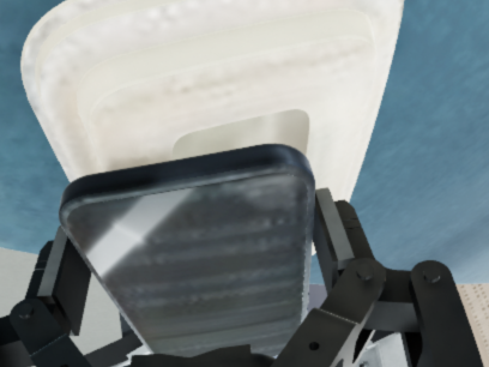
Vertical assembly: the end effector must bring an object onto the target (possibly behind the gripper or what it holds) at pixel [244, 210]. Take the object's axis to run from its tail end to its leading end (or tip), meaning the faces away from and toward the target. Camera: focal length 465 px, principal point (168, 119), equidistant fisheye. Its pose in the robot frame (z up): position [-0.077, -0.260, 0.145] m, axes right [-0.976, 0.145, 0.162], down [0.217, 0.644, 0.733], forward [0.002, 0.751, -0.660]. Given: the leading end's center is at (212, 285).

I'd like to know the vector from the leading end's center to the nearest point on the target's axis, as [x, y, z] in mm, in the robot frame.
[-19.2, -31.5, 0.0]
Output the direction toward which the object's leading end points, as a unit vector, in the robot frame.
[-0.12, 0.13, -0.98]
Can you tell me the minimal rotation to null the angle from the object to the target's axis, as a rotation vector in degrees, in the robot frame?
[-7, -7, 0]
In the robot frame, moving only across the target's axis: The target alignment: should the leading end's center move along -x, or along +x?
-x
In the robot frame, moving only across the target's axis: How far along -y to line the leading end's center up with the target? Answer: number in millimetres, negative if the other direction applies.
31.5
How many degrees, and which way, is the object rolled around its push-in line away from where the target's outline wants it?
3° counterclockwise.
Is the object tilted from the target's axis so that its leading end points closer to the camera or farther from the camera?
Farther
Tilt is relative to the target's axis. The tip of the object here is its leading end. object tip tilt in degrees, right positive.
7
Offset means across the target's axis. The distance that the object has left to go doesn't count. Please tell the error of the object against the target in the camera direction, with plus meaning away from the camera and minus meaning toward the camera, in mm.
+30.2 mm
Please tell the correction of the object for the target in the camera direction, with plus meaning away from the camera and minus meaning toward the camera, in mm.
-30.2 mm
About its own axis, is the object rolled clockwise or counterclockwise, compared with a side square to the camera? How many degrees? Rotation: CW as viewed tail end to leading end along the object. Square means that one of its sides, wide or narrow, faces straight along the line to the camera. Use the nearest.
5 degrees counterclockwise
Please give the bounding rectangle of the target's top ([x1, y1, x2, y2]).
[84, 46, 378, 294]
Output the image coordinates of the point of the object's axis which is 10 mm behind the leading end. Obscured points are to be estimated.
(213, 305)
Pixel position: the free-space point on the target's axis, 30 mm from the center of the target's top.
(263, 276)
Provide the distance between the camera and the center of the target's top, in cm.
19.2 cm
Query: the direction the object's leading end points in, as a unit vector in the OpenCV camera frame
[-0.02, -0.66, 0.75]
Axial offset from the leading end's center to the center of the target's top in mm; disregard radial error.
17.3 mm
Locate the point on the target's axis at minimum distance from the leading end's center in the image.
(255, 247)
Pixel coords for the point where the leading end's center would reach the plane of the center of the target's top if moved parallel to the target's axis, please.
(204, 252)
